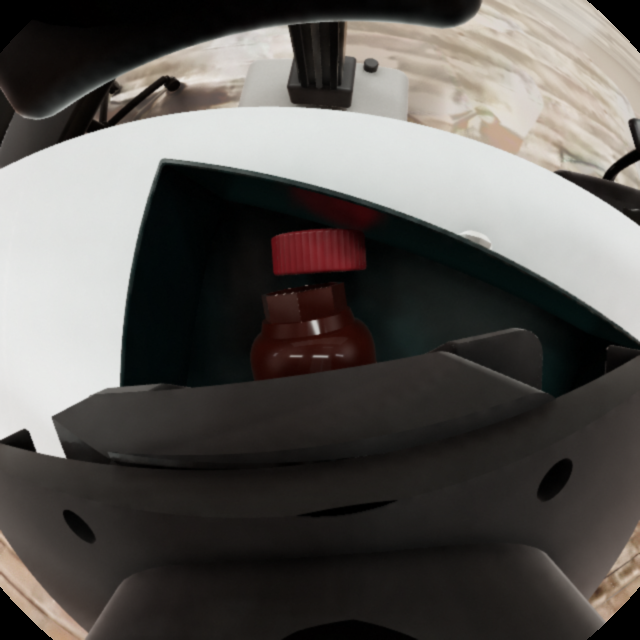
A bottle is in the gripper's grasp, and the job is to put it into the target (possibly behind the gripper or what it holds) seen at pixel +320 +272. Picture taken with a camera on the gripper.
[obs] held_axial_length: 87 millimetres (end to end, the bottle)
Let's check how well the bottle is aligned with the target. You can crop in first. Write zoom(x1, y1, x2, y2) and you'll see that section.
zoom(190, 200, 440, 450)
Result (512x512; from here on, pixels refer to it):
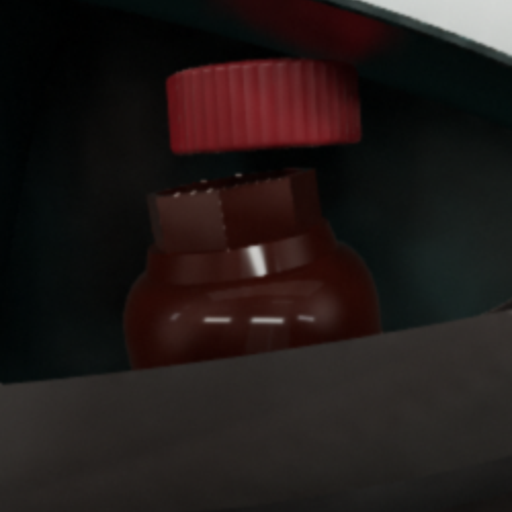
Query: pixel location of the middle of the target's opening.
(266, 147)
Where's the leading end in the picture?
(228, 180)
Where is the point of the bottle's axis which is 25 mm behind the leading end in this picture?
(251, 321)
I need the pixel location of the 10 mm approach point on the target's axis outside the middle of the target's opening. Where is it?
(270, 202)
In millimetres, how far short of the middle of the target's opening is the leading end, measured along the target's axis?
5 mm
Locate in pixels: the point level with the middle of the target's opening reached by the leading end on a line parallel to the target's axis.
(226, 151)
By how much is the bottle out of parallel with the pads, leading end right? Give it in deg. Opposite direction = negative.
0
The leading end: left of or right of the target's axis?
left
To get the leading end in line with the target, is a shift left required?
no
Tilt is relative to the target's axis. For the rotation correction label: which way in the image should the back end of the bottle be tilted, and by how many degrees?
Left, 5°
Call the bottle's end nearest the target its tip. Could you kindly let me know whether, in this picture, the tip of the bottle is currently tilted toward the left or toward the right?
The tip is tilted toward the left.
